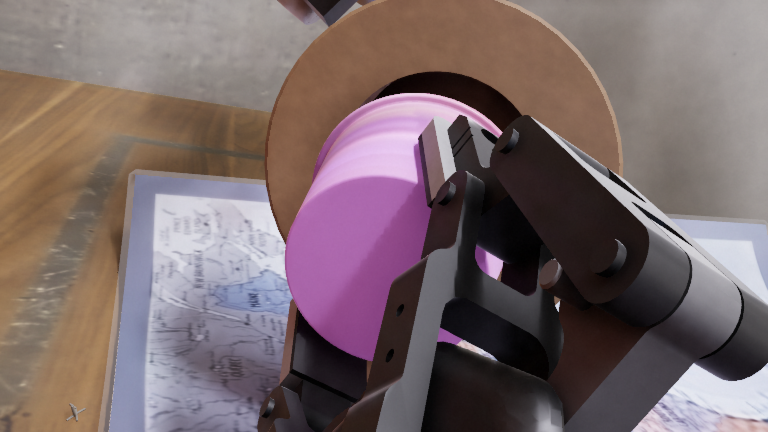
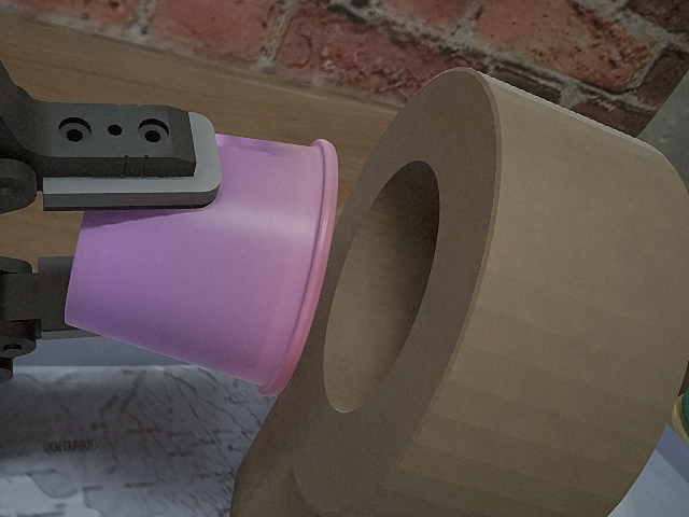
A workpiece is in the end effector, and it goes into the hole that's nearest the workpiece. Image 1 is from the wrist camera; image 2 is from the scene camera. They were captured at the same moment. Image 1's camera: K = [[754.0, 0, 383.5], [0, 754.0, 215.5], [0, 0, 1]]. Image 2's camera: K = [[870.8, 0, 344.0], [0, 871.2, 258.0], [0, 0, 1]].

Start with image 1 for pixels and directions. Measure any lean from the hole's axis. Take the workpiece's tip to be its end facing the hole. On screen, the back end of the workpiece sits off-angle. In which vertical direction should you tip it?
Up

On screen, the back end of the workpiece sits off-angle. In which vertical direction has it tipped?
Down
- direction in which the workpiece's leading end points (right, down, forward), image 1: [0.20, -0.36, 0.91]

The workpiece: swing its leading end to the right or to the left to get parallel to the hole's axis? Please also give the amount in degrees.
1° left
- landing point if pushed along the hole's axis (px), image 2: (368, 291)
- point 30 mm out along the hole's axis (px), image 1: (424, 196)
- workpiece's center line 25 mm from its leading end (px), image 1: (404, 230)
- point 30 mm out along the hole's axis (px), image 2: (269, 248)

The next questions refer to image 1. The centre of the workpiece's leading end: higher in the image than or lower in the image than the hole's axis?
lower
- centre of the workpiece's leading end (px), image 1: (418, 199)
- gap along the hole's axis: 20.0 mm
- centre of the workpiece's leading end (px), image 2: (299, 268)
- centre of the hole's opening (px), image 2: (375, 284)
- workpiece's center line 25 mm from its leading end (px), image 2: (204, 247)
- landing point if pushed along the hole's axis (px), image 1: (426, 185)
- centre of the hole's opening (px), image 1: (436, 175)
